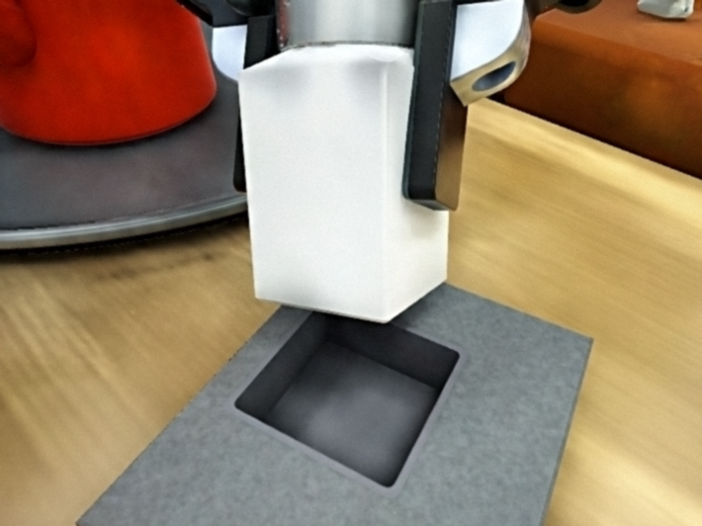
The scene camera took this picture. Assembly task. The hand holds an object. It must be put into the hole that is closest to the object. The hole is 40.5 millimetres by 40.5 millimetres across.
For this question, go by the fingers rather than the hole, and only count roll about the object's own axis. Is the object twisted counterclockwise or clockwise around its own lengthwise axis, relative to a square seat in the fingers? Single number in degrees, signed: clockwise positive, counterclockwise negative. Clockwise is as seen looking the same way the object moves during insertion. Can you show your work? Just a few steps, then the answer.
Across its leading end, its midline runs from (297,281) to (421,301)
Square in the fingers, that would run from (294,283) to (424,298)
So it's rolled about 6° clockwise
Answer: 6
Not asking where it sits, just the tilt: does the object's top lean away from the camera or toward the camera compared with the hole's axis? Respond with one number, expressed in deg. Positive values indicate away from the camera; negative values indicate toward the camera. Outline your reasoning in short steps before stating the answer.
If it were straight, the object would be seen about 46° from end-on
It's seen about 72° from end-on
Its top leans 72 - 46 = 26° away from the camera, so its leading end points toward the camera
Answer: 26
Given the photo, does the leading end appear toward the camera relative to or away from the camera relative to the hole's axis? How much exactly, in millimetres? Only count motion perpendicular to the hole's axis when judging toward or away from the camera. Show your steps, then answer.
Leading end at (356,290), hole at (353,377)
Gap along the axis ≈ 14.3 mm
Pushed straight in, it lands at (354,329)
Its miss has a component of 48.2 px away from the camera
Scale that way ≈ 3.13 px/mm
Offset = 48.2 / 3.13 = 15.4 mm
Answer: away, 15.4 mm
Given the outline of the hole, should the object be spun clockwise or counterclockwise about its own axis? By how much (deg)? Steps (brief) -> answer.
Across its leading end, its midline runs from (297,281) to (421,301)
Matched to the hole, that would run from (297,282) to (422,300)
So it's rolled about 1° clockwise
Answer: counterclockwise, 1°
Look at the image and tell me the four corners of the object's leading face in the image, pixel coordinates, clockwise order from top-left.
(252,301), (333,266), (447,281), (387,326)
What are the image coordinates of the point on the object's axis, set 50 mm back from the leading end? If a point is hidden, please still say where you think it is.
(351,68)
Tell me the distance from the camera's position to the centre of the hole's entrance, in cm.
12.4 cm
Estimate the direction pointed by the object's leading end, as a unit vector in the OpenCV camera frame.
[0.00, 0.96, 0.29]
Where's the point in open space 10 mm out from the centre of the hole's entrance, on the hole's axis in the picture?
(354,351)
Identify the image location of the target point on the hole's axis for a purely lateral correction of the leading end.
(354,339)
